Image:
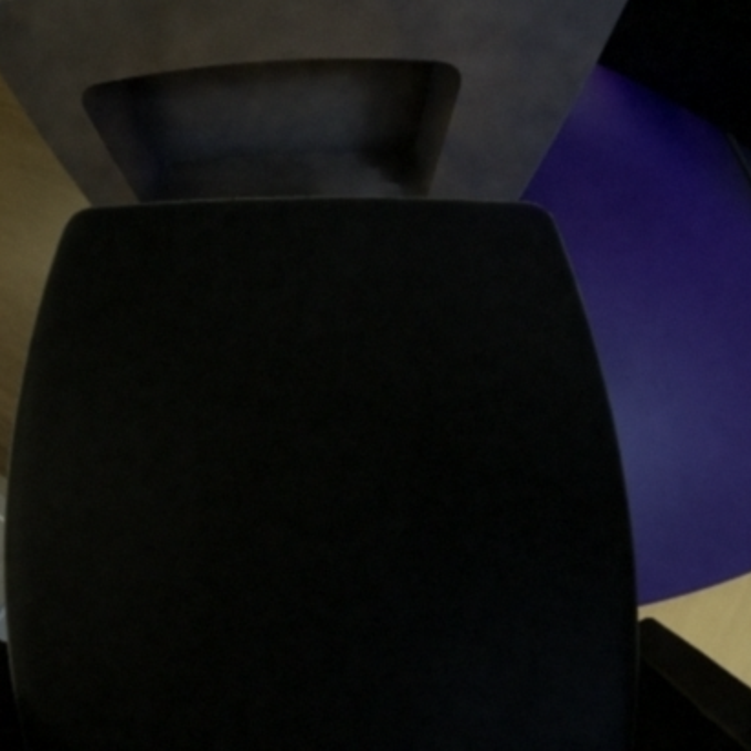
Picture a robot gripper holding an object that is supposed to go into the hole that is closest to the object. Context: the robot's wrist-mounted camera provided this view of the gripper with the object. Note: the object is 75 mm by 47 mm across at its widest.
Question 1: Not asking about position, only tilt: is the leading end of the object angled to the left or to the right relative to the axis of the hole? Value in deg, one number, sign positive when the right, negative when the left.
0
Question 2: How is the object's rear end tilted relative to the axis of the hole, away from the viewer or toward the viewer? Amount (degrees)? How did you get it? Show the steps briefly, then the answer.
Leading end at (309, 272)
50 mm back along its center line: (318, 571)
If it were straight, that would be at (317, 566)
The difference has a component of 7.1 px toward the viewer
At about 1.54 px/mm, that's 7.1 / 1.54 = 4.6 mm
Its rear end leans asin(4.6 / 50) = 5° that way, so its leading end points away from the viewer
=> Toward, 5°
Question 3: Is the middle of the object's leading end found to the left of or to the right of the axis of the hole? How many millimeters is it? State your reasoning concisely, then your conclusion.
Leading end at (309, 272), hole at (271, 149)
Gap along the axis ≈ 31.1 mm
Pushed straight in, it lands at (309, 144)
Its miss has a component of 38.2 px to the right
Scale that way ≈ 4.56 px/mm
Offset = 38.2 / 4.56 = 8.4 mm
=> Right, 8.4 mm
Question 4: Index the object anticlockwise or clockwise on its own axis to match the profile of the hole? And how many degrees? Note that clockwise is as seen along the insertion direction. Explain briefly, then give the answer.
Across its leading end, its midline runs from (122, 276) to (498, 270)
Matched to the hole, that would run from (125, 279) to (500, 266)
So it's rolled about 2° clockwise
=> Anticlockwise, 2°
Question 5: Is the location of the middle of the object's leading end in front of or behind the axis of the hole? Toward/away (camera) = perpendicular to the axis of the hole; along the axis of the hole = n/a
In front
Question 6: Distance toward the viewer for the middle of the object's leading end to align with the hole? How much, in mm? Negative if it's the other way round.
-2.2
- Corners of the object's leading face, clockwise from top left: (72, 201), (545, 195), (465, 318), (158, 324)
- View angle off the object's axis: 59°
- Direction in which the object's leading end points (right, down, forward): [-0.05, -0.87, 0.50]
